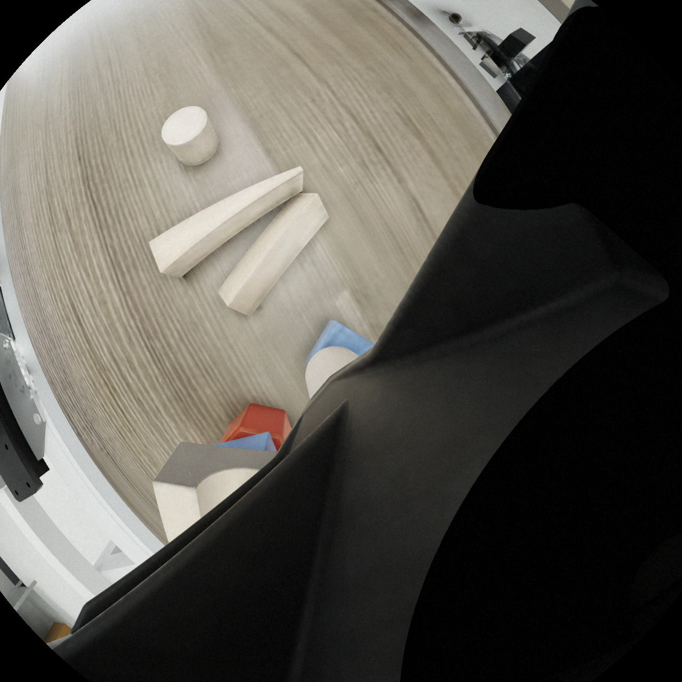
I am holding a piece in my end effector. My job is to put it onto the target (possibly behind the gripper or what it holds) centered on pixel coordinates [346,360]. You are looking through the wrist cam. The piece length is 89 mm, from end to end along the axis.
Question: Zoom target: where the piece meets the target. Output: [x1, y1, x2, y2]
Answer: [240, 290, 410, 460]
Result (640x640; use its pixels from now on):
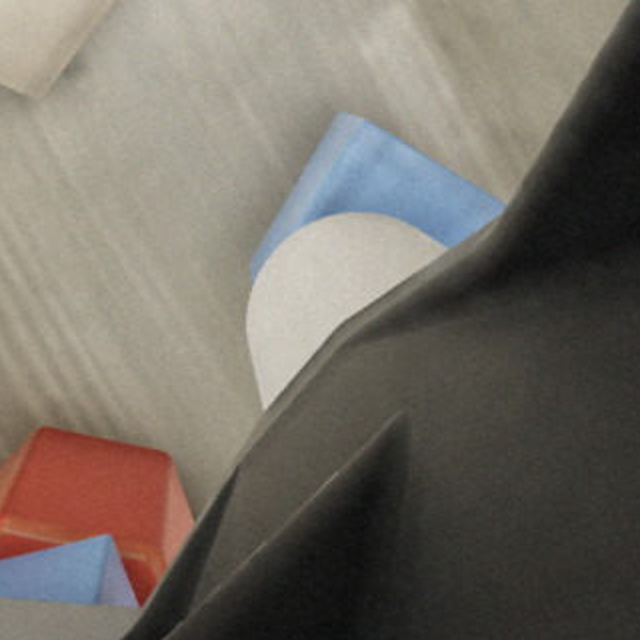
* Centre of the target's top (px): [401, 266]
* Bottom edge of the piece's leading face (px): [357, 427]
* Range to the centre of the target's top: 14.6 cm
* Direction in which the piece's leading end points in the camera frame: [-0.17, -0.10, 0.98]
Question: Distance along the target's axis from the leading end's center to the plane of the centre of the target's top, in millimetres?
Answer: Unclear from nearly end-on: roughly 0 to 14 mm. A side view would settle it.
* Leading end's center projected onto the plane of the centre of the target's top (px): [355, 318]
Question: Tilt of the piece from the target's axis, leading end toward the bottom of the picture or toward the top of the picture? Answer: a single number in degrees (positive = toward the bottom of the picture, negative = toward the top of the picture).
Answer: 1
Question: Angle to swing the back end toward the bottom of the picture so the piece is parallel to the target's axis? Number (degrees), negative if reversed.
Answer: 1
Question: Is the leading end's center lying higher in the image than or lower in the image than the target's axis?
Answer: Lower
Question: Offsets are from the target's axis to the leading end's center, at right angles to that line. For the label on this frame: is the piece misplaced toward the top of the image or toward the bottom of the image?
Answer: Bottom
